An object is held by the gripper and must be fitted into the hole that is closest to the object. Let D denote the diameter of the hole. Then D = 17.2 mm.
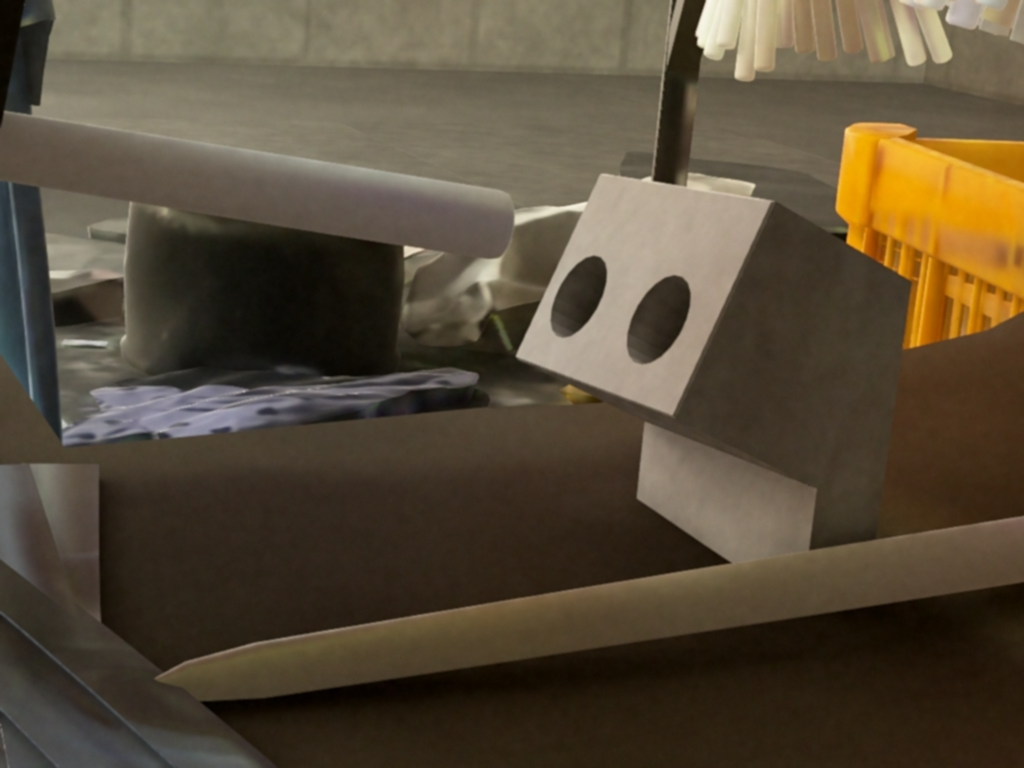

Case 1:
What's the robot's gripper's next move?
Tilt the object's rear end 18° up in the image and 8° closer to the camera, pivoting on its leading end. Move the object 2.0 mm down in the image. Then guide it straight in.
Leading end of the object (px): (506, 226)
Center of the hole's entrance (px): (658, 319)
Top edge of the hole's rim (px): (681, 275)
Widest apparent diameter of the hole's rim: 98 px
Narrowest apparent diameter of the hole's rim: 51 px
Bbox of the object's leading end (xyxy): [496, 193, 517, 259]
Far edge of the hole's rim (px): (636, 307)
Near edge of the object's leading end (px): (515, 233)
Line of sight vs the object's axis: 73°
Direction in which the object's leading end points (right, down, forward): [0.94, 0.13, 0.30]
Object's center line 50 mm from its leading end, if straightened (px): (250, 90)
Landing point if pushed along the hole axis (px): (659, 308)
